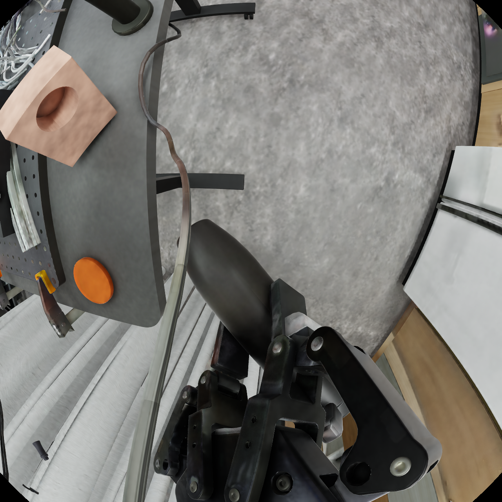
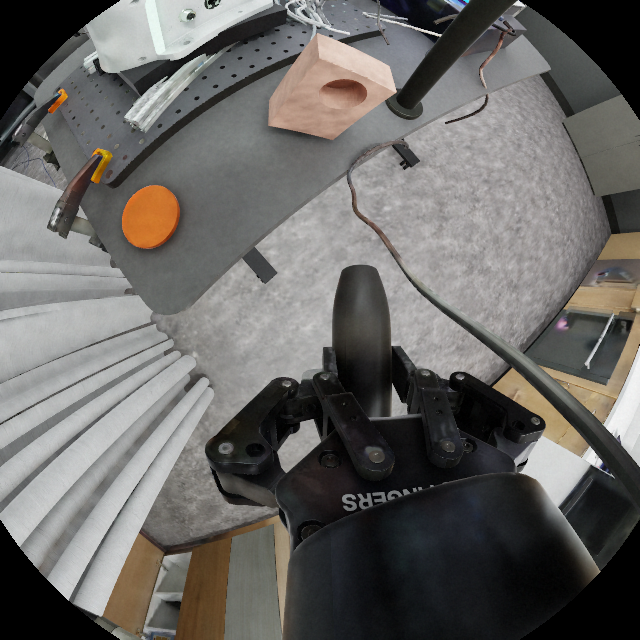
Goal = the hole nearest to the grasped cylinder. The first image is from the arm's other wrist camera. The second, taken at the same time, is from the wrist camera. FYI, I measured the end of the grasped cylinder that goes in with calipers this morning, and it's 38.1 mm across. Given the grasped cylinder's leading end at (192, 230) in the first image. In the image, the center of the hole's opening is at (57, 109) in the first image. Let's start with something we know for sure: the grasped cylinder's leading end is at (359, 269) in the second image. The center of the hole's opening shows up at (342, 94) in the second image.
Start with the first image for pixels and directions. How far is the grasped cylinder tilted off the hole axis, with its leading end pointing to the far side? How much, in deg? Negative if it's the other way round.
12
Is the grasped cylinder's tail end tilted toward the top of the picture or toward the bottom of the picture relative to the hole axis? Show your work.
Leading end at (192, 230)
50 mm back along its center line: (243, 297)
If it were straight, that would be at (253, 283)
The difference has a component of 16.7 px toward the bottom of the picture
At about 1.65 px/mm, that's 16.7 / 1.65 = 10.1 mm
Its tail end leans asin(10.1 / 50) = 12° that way, so its leading end points toward the top of the picture
Final answer: Down
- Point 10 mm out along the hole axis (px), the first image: (63, 114)
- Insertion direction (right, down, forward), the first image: [-0.74, -0.65, -0.16]
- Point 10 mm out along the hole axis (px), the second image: (343, 102)
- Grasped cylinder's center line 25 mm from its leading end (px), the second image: (360, 304)
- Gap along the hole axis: 153.0 mm
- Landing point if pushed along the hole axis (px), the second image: (343, 96)
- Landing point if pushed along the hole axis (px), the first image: (60, 108)
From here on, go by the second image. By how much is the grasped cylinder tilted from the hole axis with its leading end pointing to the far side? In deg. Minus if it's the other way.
17
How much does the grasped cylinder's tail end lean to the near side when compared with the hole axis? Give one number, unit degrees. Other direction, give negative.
17
